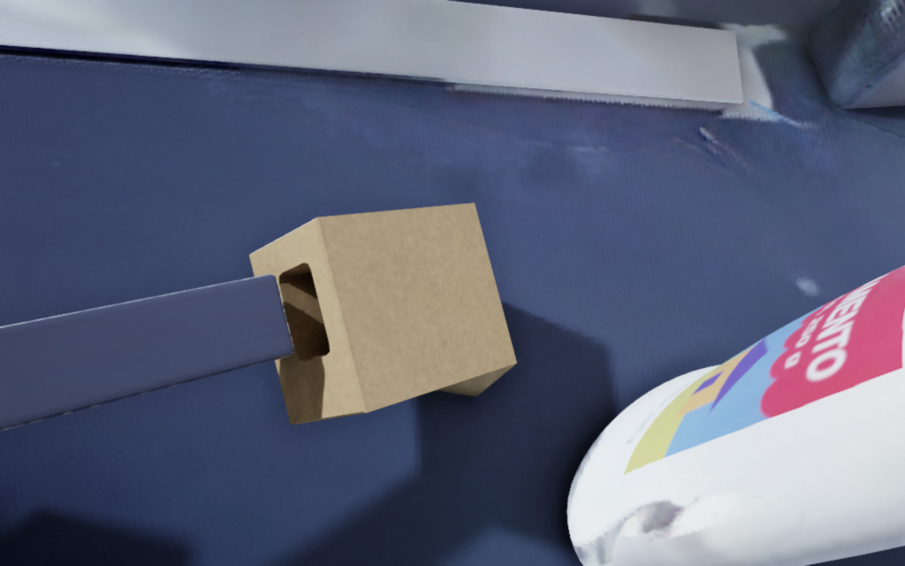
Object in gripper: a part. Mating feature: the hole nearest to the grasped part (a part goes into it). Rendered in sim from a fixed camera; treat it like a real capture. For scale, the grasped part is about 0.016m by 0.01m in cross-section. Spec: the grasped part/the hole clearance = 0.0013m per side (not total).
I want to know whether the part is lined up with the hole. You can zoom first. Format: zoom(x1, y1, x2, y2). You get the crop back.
zoom(0, 110, 450, 560)
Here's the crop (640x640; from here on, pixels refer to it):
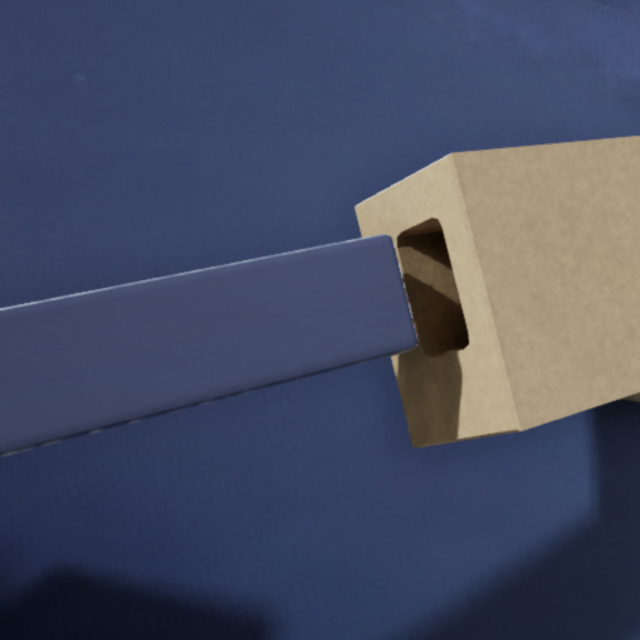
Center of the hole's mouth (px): [431, 289]
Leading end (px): [397, 293]
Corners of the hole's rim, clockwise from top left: [394, 235], [438, 214], [471, 347], [424, 360]
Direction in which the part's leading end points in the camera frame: [0.84, -0.20, 0.50]
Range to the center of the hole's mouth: 14.7 cm
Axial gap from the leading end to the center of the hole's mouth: 5.2 mm
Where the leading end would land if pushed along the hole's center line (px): [430, 287]
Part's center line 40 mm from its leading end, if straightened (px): [77, 356]
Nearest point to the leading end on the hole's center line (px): [398, 295]
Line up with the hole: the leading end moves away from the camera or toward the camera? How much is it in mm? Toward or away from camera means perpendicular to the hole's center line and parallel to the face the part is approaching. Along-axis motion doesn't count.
Toward, 0.3 mm
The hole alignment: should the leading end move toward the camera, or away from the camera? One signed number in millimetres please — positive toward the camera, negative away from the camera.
0.3
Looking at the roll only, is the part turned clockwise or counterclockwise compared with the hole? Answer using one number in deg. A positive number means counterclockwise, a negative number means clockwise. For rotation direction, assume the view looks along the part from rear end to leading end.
-1
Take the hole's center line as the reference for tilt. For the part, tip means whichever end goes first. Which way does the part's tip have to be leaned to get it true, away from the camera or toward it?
Away
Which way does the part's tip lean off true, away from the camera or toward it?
Toward
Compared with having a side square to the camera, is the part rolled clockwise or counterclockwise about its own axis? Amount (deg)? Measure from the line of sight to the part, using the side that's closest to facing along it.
Counterclockwise, 4°
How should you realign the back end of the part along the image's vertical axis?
Tilt it up
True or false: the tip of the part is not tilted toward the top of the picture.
False
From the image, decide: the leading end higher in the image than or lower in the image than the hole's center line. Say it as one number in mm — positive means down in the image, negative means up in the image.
-0.3
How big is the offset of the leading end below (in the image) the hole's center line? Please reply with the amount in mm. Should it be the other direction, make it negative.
-0.3
